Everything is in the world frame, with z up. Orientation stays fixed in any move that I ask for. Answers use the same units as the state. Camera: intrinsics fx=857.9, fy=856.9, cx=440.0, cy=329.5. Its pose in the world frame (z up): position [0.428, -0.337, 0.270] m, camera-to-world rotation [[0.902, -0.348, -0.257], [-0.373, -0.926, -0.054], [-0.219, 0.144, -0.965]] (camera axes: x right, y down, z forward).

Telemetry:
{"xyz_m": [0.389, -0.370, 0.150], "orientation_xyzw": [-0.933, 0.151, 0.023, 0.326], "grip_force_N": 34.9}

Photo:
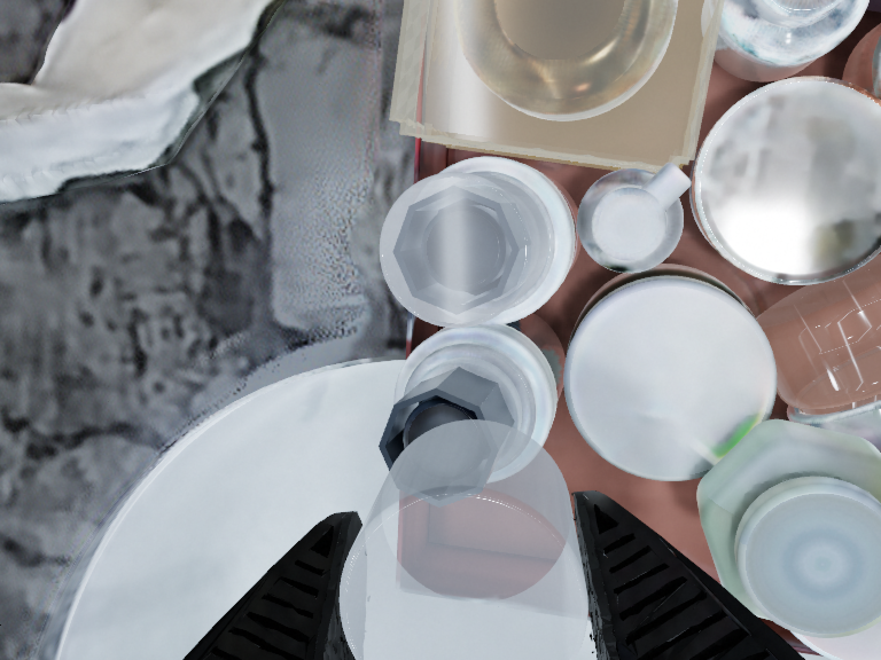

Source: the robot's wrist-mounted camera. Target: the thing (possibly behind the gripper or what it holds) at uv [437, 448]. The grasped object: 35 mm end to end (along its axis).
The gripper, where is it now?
[0.389, -0.370, 0.150]

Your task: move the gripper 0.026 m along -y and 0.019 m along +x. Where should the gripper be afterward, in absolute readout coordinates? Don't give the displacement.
[0.408, -0.396, 0.150]

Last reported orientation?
[-0.933, 0.151, 0.023, 0.326]

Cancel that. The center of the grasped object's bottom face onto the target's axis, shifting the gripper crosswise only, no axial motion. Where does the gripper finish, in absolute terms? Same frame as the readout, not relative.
[0.375, -0.365, 0.150]
